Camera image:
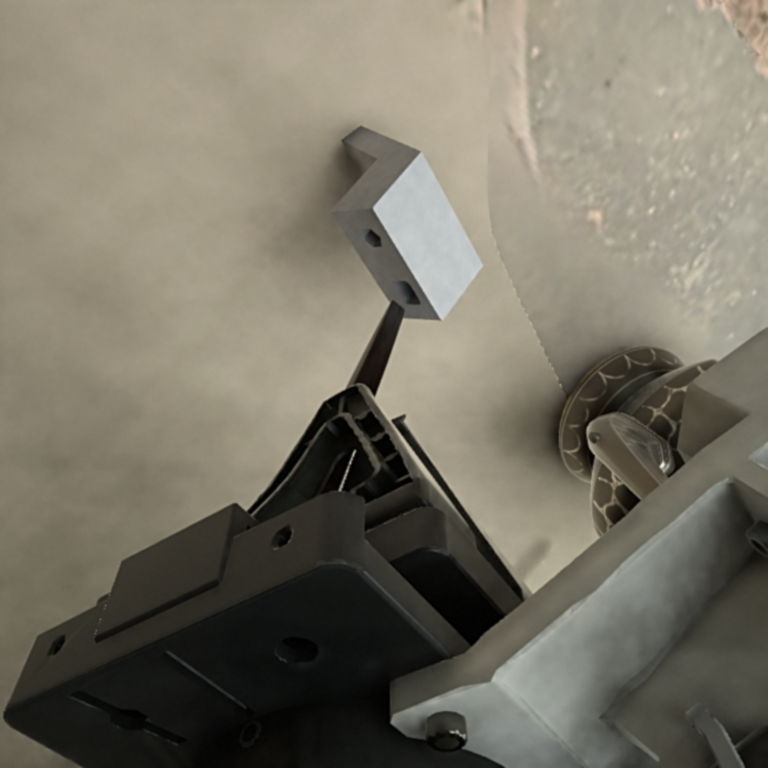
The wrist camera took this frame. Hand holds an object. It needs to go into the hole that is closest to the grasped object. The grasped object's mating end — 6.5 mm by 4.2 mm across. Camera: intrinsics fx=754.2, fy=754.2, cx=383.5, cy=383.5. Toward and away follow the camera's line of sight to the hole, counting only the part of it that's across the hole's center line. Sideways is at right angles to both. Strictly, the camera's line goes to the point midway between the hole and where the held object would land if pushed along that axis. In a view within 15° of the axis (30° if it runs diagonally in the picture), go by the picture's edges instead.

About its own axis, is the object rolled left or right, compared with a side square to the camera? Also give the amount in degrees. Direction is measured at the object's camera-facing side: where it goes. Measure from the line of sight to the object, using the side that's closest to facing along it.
right, 22 degrees

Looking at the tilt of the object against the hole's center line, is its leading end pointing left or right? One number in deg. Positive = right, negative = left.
-11

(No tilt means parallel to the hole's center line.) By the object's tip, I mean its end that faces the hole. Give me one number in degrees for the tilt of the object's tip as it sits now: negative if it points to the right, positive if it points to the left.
+11°

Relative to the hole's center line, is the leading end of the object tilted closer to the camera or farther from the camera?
farther

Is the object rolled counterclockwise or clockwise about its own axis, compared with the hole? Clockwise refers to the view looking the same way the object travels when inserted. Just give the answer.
counterclockwise

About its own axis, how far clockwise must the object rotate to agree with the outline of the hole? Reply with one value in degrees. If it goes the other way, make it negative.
21

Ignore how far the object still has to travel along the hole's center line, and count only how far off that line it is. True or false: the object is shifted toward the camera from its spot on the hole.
False

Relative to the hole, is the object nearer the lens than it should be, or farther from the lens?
Farther
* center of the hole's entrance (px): (406, 292)
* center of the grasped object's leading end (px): (398, 305)
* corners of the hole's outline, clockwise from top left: (390, 280), (407, 280), (422, 305), (405, 304)
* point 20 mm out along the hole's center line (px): (370, 338)
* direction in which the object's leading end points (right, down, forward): [0.31, -0.75, 0.59]
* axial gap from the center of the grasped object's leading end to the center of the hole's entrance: 4 mm
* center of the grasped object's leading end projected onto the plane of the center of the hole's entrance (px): (404, 297)
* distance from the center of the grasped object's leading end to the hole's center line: 3 mm
